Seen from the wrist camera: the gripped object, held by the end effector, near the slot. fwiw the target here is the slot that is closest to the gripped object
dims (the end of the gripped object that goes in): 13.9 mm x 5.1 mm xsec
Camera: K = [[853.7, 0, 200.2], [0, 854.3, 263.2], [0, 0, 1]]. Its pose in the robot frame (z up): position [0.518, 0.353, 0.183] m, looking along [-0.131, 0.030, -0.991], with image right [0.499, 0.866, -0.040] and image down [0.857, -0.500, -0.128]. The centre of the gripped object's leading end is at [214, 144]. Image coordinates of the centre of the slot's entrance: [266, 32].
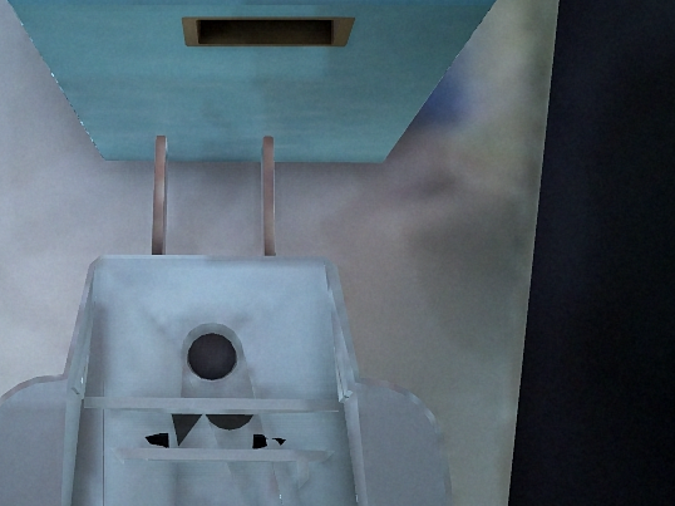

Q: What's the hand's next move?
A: Swing the gripped object's tail end 12 degrees further from the camera, pivoting on its leading end. Shift the gripped object 6.0 mm to the right and 5.3 mm nearer to the camera. Then slide it straight in.
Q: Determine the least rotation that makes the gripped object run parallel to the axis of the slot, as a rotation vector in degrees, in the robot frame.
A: [6, 10, -1]
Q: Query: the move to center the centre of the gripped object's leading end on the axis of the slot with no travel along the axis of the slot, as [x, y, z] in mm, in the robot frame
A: [3.1, 5.1, 5.3]
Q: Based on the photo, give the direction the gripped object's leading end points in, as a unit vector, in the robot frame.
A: [-0.84, 0.49, -0.21]
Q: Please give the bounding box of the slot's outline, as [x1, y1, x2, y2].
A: [195, 19, 340, 44]
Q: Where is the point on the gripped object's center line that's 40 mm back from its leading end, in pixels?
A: [210, 487]
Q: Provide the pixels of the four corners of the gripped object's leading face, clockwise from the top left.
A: [155, 134], [273, 135], [271, 154], [158, 153]
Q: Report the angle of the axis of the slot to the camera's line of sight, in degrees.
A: 68 degrees
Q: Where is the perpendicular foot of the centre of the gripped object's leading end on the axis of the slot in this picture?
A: [265, 132]
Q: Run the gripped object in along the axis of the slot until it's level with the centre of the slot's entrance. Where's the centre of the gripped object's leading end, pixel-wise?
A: [216, 49]
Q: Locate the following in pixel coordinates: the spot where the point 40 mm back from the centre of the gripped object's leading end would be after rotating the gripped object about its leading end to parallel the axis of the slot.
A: [209, 485]
